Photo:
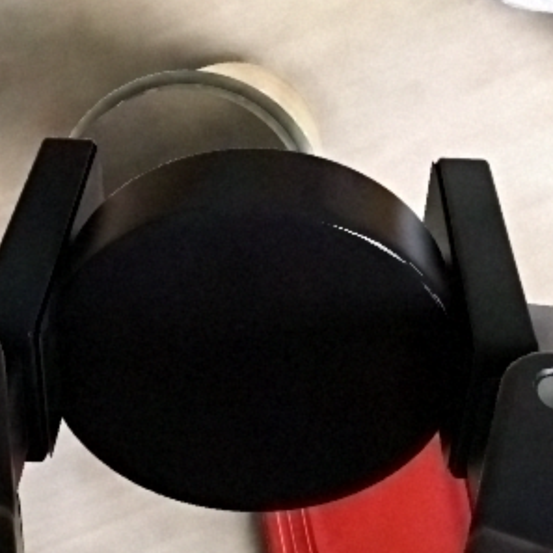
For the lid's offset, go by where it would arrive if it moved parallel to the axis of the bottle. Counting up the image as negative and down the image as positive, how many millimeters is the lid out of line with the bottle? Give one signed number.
+3 mm

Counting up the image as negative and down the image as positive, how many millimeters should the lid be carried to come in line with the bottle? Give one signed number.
-3 mm

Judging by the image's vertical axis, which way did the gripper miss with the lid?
Down

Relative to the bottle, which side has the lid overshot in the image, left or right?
Right

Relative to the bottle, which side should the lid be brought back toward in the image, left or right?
Left

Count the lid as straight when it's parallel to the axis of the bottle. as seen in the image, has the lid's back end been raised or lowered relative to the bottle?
it's been lowered.
